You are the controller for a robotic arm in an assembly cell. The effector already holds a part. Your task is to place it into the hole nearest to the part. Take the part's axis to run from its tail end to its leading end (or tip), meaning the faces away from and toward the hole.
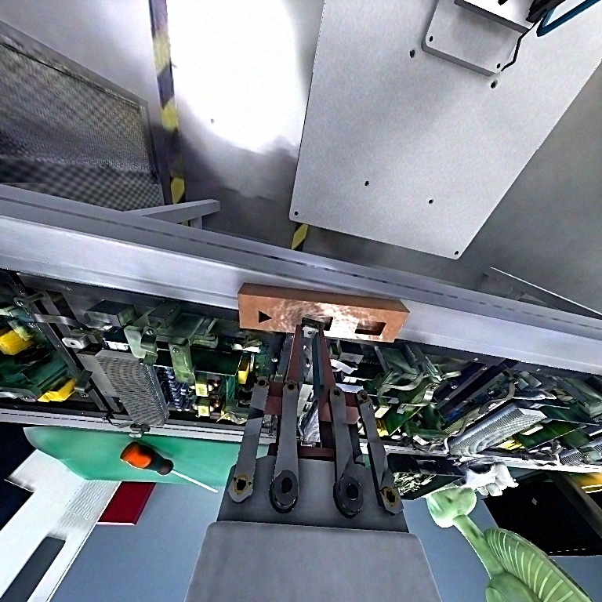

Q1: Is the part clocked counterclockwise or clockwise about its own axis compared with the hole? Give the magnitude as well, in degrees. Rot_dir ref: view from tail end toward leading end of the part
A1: clockwise, 9°
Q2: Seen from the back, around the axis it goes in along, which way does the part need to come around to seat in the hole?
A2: Counterclockwise
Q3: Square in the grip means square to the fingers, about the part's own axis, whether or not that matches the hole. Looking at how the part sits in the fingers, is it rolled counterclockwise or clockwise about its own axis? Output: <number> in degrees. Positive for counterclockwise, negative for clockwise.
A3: -6
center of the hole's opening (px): [317, 322]
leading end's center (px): [311, 324]
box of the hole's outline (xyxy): [302, 314, 333, 331]
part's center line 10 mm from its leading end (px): [312, 330]
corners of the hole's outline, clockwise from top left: [305, 314], [333, 317], [329, 331], [302, 328]
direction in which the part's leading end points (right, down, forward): [0.01, -0.49, 0.87]
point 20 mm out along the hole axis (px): [319, 336]
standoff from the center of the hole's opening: 0.34 cm
